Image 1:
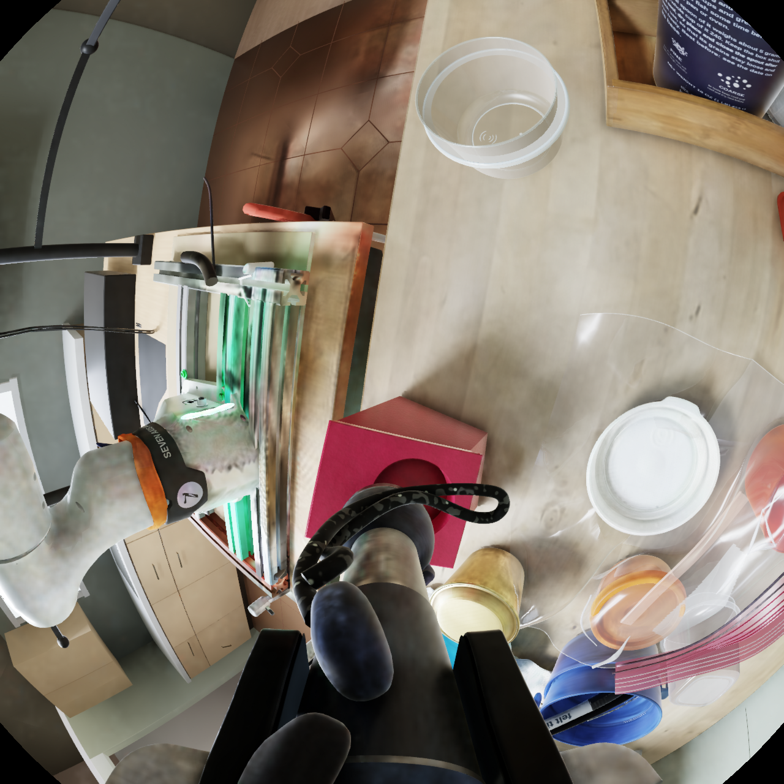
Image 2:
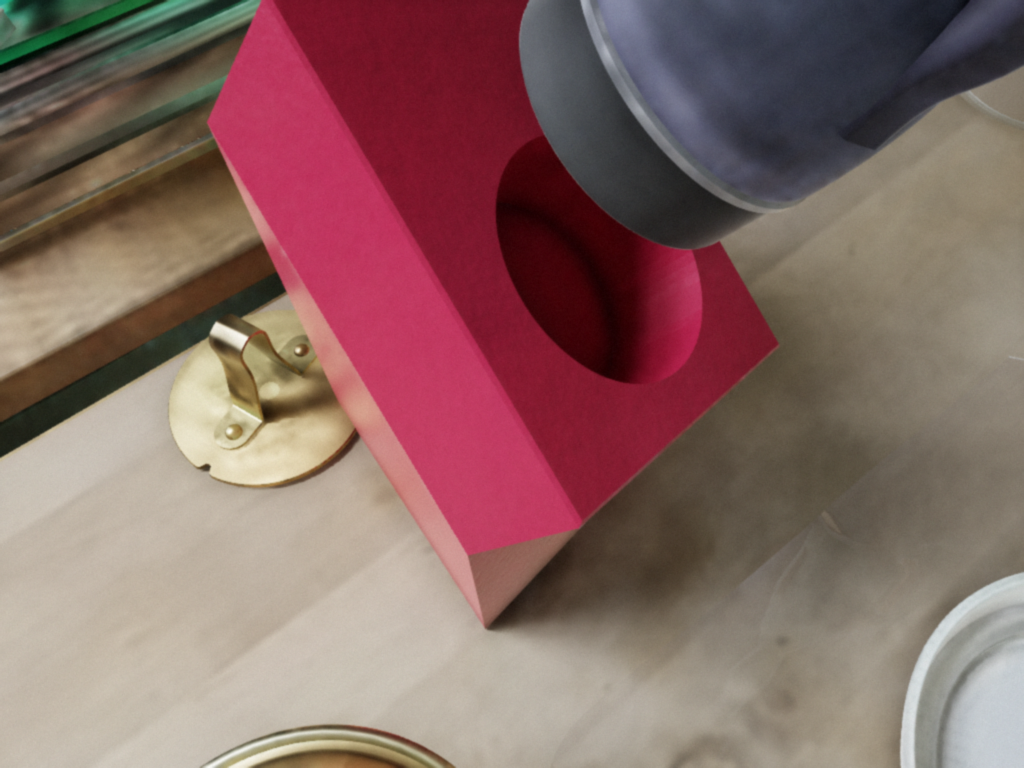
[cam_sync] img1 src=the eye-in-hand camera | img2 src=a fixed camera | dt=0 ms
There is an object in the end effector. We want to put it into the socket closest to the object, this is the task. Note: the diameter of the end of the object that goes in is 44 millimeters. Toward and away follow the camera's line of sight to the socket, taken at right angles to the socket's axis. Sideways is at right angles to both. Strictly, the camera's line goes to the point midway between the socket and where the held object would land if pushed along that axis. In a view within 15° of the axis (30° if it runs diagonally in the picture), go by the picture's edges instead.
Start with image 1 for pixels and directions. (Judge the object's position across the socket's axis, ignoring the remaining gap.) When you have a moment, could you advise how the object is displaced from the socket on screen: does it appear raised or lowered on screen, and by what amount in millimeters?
Lowered, 6.7 mm
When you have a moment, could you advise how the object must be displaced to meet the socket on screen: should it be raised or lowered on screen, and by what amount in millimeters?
Raised, 6.7 mm
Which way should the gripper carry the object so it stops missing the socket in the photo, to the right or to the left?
It should carry it to the right.
